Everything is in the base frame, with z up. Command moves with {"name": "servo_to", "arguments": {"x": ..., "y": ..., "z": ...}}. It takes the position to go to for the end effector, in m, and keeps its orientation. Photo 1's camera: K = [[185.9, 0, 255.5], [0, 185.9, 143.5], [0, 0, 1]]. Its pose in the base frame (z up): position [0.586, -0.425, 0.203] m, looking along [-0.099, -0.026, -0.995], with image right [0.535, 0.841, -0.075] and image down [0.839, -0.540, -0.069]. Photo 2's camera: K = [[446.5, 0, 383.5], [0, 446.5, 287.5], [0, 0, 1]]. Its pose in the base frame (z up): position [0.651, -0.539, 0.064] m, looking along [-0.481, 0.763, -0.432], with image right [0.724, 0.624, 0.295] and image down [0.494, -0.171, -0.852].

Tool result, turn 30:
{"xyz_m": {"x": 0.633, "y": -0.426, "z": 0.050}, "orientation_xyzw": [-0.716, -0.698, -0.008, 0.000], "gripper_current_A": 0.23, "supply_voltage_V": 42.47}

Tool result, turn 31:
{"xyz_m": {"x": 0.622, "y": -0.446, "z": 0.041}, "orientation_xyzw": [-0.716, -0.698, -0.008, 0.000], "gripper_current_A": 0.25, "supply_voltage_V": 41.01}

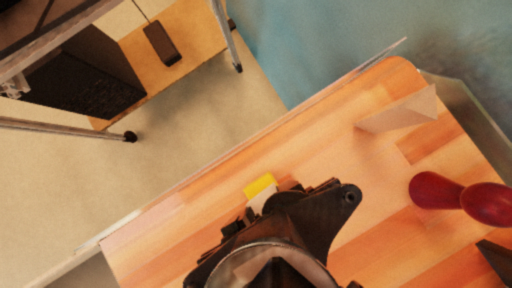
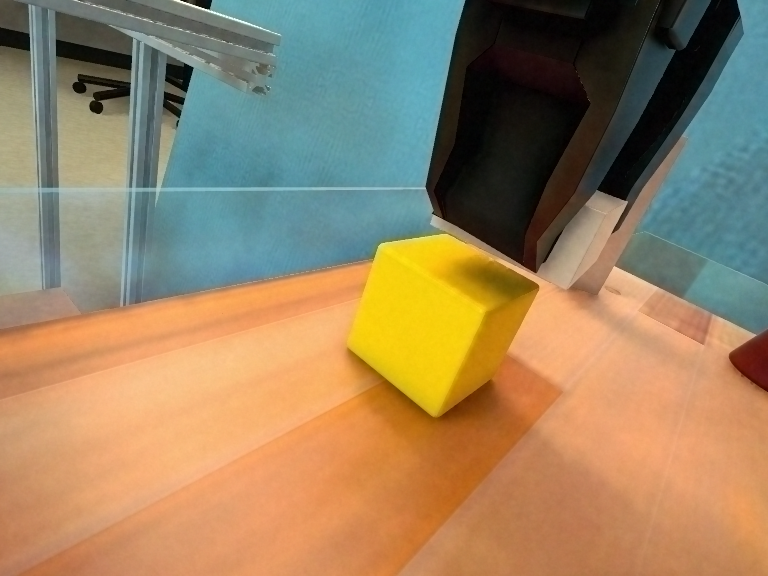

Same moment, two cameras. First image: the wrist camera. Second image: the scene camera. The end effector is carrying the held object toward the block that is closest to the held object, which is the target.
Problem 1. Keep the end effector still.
{"name": "servo_to", "arguments": {"x": 0.622, "y": -0.446, "z": 0.041}}
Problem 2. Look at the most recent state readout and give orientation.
[-0.716, -0.698, -0.008, 0.000]
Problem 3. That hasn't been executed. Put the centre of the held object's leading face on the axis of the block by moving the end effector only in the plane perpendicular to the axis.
{"name": "servo_to", "arguments": {"x": 0.613, "y": -0.447, "z": 0.041}}
